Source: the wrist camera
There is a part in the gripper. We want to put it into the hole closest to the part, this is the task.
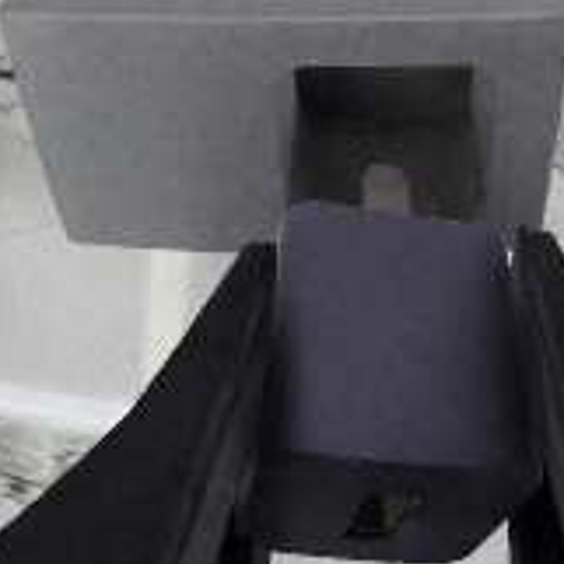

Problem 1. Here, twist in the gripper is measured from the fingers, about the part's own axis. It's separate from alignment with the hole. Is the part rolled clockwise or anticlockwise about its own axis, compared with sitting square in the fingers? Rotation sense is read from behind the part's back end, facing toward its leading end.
Clockwise

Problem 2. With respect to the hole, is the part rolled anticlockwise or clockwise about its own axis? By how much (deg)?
Clockwise, 15°

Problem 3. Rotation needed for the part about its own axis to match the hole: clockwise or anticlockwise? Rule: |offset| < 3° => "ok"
Anticlockwise

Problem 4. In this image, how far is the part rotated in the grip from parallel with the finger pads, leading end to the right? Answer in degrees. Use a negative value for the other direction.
-1

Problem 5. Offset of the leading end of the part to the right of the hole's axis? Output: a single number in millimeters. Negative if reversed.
-2
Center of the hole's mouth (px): (386, 154)
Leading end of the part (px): (374, 199)
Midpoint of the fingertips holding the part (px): (382, 277)
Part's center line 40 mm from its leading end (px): (377, 447)

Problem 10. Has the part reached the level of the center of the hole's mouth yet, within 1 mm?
No
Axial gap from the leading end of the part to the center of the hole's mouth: 9 mm
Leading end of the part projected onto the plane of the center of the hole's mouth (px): (373, 157)
